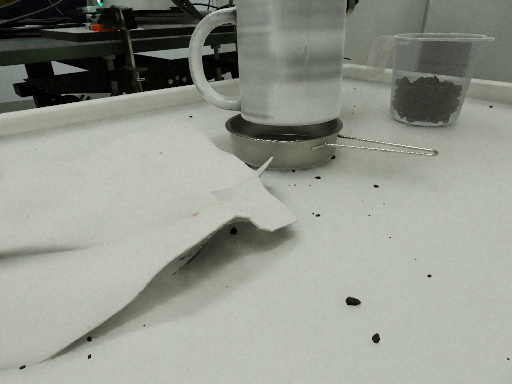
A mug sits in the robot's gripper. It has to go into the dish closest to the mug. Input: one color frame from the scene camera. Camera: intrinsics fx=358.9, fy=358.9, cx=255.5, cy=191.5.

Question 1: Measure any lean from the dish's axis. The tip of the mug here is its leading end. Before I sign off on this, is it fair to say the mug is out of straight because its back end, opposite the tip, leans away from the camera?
Yes

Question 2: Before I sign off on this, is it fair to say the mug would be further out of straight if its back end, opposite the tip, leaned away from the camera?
Yes

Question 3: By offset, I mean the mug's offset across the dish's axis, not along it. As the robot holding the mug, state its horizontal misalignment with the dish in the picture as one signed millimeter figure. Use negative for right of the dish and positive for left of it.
-5.3 mm

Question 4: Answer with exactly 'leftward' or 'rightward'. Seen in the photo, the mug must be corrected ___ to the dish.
leftward
